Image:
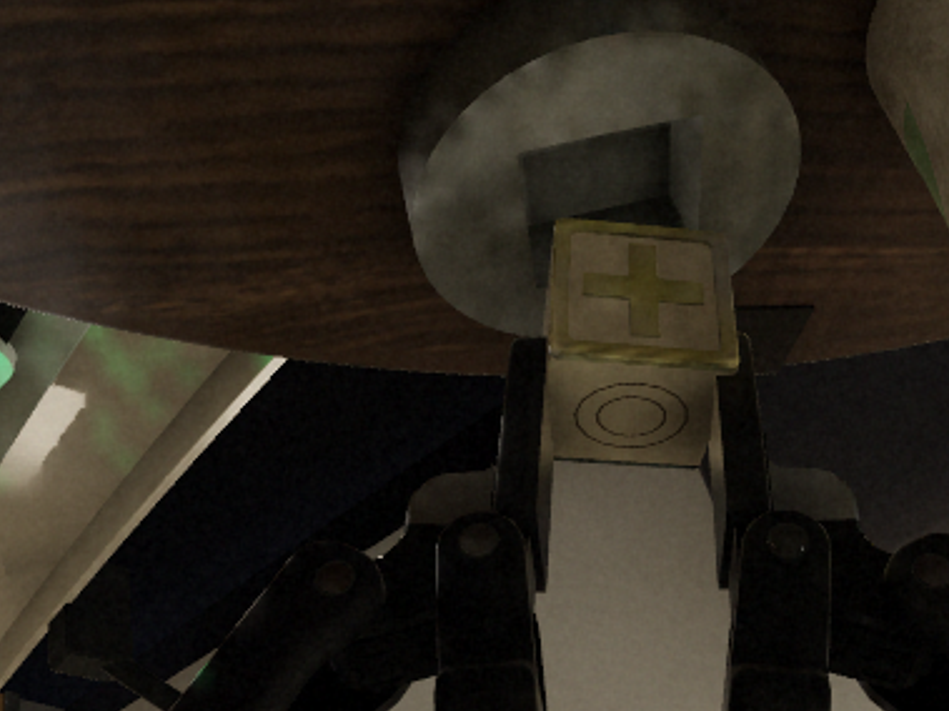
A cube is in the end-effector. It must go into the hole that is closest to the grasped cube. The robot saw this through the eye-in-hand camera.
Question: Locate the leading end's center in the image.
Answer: [628, 283]
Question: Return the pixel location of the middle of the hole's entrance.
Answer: [615, 206]
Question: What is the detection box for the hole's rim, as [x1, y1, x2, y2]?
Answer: [517, 114, 703, 290]
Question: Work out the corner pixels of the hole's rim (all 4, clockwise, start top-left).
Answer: [517, 153], [703, 114], [697, 252], [536, 290]
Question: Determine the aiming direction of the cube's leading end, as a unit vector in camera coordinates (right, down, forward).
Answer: [0.01, -0.81, 0.58]
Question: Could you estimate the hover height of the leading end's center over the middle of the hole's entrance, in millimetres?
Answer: 9.5 mm
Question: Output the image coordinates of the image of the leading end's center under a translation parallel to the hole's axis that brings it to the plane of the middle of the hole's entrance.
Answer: [614, 247]
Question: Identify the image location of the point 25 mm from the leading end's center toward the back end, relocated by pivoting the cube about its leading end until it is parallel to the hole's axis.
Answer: [672, 391]
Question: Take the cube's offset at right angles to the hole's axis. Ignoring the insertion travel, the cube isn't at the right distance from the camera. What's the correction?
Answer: Bring it closer to the camera.
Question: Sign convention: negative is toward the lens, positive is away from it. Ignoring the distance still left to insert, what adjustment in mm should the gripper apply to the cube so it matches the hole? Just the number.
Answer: -10.1
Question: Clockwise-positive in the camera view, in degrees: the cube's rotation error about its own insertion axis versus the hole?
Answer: 9°
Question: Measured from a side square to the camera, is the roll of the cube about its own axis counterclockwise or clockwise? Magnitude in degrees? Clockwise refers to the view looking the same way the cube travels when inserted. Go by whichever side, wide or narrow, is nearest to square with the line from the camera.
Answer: clockwise, 9°
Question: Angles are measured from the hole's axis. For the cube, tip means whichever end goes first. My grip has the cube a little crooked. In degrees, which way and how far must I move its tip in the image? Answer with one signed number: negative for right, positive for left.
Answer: 15°
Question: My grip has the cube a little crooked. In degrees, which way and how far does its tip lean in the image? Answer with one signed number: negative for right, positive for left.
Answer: -15°
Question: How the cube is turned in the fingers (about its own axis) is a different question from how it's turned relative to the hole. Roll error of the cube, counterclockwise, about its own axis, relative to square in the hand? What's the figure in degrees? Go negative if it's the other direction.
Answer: -8
